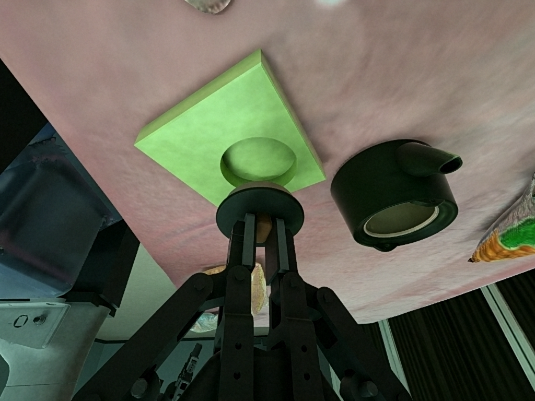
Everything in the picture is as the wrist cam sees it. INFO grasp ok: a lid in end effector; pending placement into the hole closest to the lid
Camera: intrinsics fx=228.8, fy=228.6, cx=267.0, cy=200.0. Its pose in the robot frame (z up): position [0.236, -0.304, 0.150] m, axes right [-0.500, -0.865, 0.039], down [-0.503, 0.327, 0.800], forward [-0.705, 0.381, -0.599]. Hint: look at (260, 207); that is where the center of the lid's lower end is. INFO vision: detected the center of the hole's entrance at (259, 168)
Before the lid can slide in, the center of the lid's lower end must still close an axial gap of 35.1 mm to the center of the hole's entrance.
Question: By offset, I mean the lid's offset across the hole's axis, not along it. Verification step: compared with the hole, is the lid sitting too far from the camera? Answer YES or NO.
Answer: YES

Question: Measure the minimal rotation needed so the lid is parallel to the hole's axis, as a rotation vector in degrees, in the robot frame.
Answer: [-4, -8, 0]

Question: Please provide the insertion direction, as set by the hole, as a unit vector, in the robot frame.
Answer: [0.00, 0.00, -1.00]

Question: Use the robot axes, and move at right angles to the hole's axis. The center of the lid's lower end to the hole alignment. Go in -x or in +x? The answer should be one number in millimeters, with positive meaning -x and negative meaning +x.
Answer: -4.2

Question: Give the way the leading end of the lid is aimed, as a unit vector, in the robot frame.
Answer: [-0.14, 0.08, -0.99]

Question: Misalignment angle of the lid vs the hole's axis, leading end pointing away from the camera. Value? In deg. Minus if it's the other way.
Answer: +9

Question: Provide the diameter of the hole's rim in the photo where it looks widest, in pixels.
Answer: 78

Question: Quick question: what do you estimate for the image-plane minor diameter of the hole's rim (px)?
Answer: 56

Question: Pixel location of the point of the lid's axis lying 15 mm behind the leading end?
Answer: (260, 223)

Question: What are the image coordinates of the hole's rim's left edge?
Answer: (220, 169)

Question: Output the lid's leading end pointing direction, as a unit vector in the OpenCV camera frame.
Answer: [-0.03, -0.70, 0.72]

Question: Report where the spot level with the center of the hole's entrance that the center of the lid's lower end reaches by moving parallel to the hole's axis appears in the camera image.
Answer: (259, 172)
